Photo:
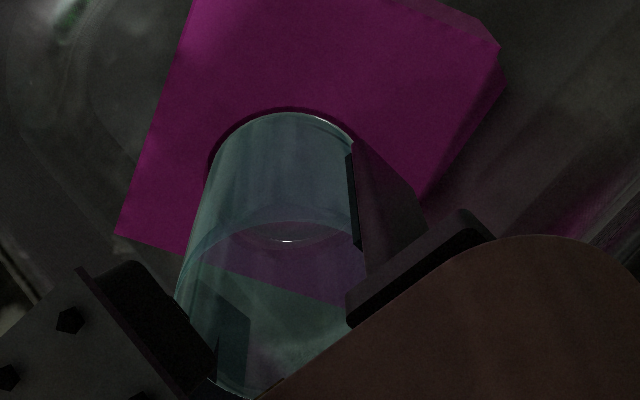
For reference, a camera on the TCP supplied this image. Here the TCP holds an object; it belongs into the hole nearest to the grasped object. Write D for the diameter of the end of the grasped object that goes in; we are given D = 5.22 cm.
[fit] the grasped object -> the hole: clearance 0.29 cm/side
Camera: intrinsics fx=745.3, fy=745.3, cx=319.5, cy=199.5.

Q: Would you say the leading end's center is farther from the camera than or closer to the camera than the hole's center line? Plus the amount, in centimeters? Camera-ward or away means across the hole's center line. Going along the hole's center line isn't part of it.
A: Closer, 0.55 cm

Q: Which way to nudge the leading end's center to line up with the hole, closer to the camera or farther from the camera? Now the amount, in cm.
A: Farther, 0.55 cm

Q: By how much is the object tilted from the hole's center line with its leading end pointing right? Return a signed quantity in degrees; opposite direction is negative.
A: -1

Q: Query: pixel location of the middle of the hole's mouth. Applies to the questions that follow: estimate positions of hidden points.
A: (290, 187)

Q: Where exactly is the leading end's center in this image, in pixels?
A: (289, 181)

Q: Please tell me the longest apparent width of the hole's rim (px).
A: 173 px

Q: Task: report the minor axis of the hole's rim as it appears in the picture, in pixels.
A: 152 px

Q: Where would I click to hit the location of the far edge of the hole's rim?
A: (289, 260)

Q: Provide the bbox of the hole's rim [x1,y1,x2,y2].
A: [203, 106, 376, 259]

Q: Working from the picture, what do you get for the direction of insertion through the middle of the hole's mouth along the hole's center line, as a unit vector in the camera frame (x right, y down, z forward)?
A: [-0.03, -0.48, 0.88]

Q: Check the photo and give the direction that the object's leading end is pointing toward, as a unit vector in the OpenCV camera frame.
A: [-0.04, -0.49, 0.87]

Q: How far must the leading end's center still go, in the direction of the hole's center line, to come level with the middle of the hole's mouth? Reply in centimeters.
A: 0.66 cm

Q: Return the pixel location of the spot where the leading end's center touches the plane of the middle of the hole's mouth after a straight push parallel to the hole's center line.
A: (289, 172)

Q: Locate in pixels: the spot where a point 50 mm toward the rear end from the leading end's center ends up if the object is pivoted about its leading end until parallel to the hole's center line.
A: (288, 268)
